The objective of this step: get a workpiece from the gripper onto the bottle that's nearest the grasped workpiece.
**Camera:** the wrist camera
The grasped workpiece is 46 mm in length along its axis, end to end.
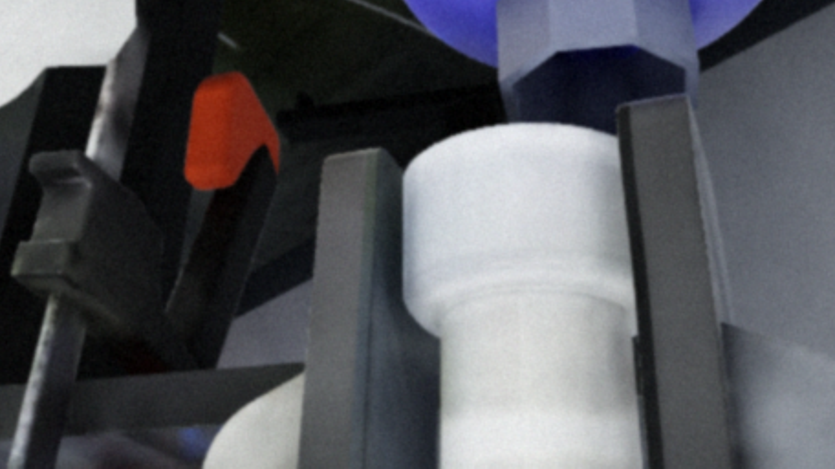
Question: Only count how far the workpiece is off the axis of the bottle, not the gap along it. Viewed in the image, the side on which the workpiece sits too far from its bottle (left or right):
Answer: Left
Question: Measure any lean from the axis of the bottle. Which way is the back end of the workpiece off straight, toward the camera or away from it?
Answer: Away from the camera, by 2°.
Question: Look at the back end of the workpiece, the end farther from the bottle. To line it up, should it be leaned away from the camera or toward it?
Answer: Toward it
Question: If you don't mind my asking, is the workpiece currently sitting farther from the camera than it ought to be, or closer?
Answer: farther
